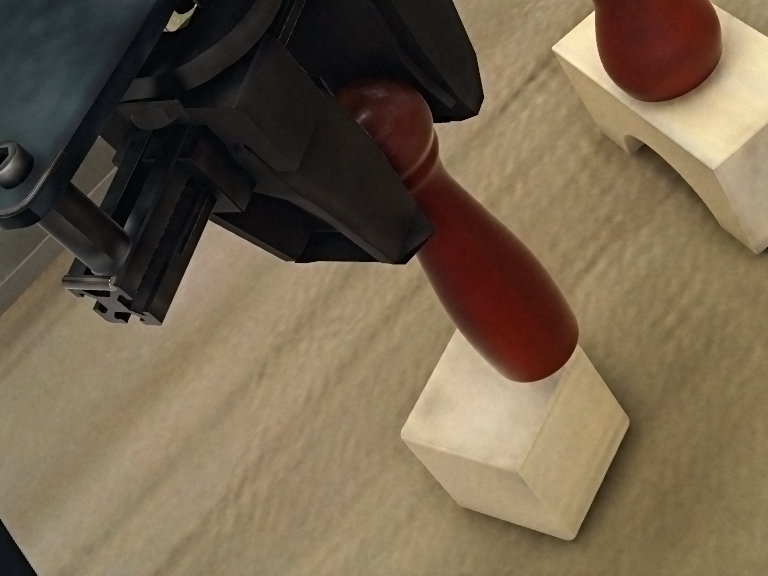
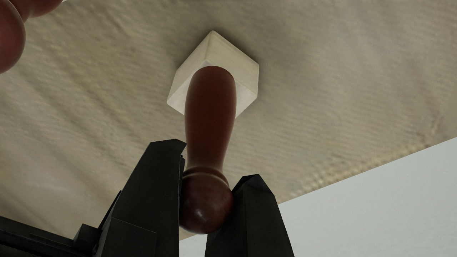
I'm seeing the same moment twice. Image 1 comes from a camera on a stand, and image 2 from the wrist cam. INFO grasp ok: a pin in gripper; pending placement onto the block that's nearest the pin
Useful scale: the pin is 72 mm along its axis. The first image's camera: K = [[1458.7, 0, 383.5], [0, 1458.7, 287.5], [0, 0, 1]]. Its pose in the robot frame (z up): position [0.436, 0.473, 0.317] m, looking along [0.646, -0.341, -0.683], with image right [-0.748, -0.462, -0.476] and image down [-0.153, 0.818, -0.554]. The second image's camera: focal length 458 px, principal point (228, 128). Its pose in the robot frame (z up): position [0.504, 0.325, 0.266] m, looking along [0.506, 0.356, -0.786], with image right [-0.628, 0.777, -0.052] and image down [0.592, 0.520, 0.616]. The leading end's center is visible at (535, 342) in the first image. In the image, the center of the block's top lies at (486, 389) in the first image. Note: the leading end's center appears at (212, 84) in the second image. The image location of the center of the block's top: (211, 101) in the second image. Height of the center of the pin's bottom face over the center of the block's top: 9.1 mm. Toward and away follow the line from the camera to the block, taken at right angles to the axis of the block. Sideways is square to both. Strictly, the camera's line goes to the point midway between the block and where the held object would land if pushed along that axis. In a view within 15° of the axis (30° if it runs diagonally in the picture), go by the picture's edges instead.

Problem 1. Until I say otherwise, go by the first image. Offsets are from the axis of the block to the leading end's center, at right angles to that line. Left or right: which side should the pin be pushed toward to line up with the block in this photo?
left

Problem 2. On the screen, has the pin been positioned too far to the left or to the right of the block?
It has been positioned too far to the right.

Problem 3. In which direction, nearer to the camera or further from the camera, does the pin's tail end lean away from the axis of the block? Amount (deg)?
2° nearer

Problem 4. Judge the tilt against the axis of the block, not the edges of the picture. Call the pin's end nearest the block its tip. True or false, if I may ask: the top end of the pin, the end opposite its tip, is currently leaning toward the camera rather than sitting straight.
True
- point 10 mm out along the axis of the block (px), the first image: (463, 362)
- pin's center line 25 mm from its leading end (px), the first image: (479, 269)
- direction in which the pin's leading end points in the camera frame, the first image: [0.47, 0.54, 0.70]
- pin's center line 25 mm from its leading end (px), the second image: (209, 122)
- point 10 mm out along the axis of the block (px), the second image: (209, 114)
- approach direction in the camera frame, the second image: [0.05, -0.62, 0.79]
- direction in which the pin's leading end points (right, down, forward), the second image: [0.03, -0.61, 0.79]
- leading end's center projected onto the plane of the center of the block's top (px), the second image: (214, 72)
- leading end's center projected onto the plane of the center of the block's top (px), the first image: (554, 368)

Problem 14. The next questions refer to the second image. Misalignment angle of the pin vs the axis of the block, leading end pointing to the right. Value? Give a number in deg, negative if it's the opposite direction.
-1
